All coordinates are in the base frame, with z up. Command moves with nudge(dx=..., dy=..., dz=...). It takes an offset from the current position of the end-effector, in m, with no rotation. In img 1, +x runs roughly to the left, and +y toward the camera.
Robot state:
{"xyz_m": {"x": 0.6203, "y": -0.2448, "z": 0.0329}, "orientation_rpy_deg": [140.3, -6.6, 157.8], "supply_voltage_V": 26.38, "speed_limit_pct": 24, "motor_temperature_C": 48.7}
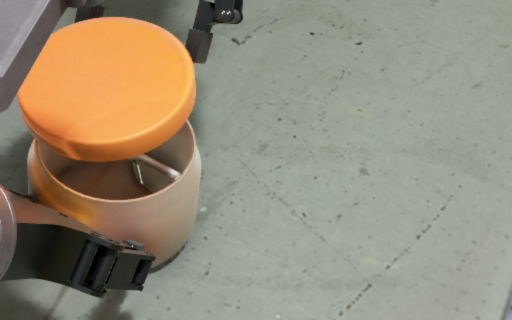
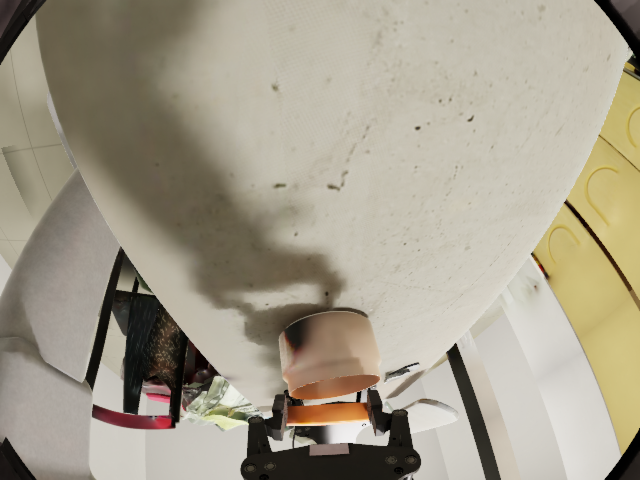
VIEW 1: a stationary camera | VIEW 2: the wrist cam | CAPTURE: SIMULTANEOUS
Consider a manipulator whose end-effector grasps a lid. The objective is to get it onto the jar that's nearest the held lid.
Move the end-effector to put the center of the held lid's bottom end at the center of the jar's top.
nudge(dx=-0.0056, dy=0.0151, dz=-0.0188)
